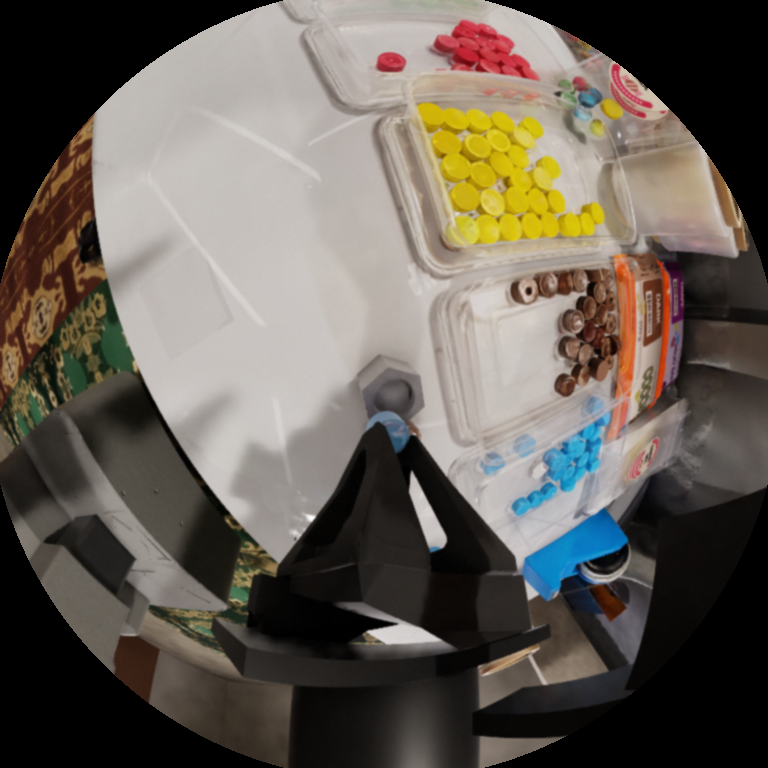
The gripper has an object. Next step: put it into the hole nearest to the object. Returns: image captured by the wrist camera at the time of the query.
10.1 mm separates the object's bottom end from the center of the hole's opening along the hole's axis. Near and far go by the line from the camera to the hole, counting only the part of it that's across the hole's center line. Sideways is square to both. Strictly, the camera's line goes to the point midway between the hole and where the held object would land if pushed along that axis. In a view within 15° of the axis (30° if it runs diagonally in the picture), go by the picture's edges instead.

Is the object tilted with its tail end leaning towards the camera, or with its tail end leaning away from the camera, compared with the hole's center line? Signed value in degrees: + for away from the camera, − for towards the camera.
0
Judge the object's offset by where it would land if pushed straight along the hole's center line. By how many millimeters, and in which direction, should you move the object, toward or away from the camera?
7.8 mm toward the camera
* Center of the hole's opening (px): (394, 399)
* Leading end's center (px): (384, 428)
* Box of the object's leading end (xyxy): [366, 410, 402, 444]
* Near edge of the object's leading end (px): (377, 412)
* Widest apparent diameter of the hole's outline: 44 px
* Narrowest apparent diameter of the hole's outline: 39 px
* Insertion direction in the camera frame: [-0.17, -0.32, 0.93]
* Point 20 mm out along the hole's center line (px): (403, 415)
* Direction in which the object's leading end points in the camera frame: [-0.25, -0.28, 0.93]
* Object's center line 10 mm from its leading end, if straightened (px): (388, 437)
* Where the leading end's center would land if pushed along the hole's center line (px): (381, 419)
